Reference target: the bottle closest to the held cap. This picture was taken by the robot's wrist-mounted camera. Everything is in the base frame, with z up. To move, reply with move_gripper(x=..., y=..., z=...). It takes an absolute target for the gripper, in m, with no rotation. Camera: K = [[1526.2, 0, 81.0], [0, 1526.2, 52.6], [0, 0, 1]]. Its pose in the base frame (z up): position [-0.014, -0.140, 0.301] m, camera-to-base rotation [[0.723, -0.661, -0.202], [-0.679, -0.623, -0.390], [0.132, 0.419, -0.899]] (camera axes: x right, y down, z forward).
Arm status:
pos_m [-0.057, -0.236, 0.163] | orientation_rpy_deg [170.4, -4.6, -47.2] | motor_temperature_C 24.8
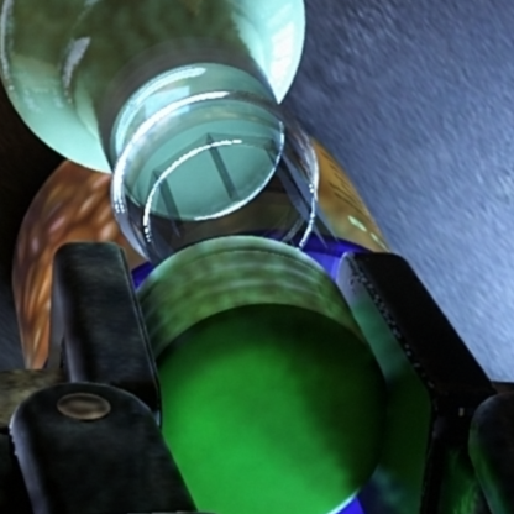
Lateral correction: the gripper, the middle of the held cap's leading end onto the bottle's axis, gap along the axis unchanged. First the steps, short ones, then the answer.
Now at [-0.057, -0.236, 0.163]
Move by [0.005, 0.001, 0.000]
x: -0.057 + 0.005 = -0.052
y: -0.236 + 0.001 = -0.235
z: 0.163 + 0.000 = 0.163
Final answer: move_gripper(x=-0.052, y=-0.235, z=0.163)

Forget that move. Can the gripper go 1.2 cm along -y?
move_gripper(x=-0.057, y=-0.248, z=0.163)
